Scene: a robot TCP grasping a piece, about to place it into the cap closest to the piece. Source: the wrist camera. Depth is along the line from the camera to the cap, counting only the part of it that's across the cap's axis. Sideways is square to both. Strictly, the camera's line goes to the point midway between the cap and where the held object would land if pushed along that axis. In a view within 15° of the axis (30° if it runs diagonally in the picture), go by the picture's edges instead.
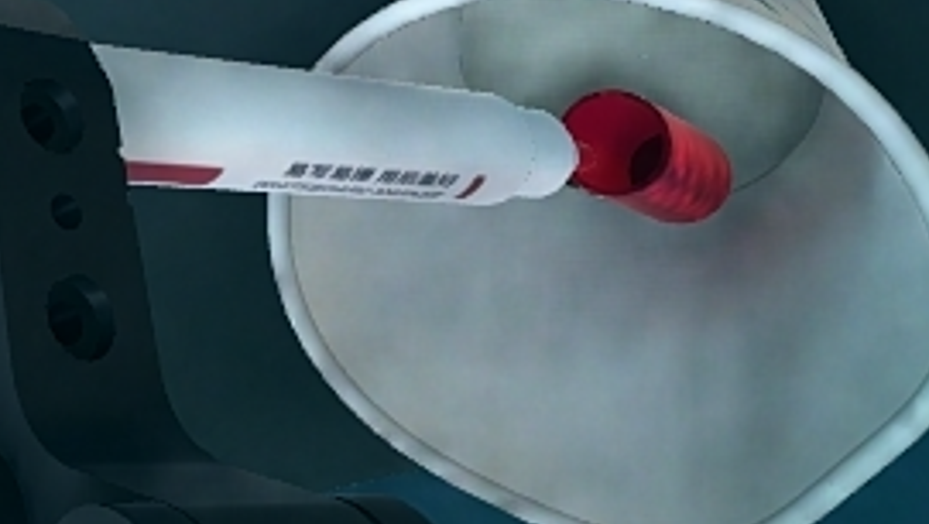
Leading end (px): (586, 158)
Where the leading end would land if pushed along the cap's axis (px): (604, 166)

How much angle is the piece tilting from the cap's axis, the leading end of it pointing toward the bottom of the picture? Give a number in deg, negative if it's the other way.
-11

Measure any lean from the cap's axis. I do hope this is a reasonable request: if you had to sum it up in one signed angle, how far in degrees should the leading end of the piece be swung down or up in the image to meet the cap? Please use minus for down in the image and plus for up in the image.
-11°

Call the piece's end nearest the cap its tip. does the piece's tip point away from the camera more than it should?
no

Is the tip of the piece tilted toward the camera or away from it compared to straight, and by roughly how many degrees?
Toward the camera, 8°
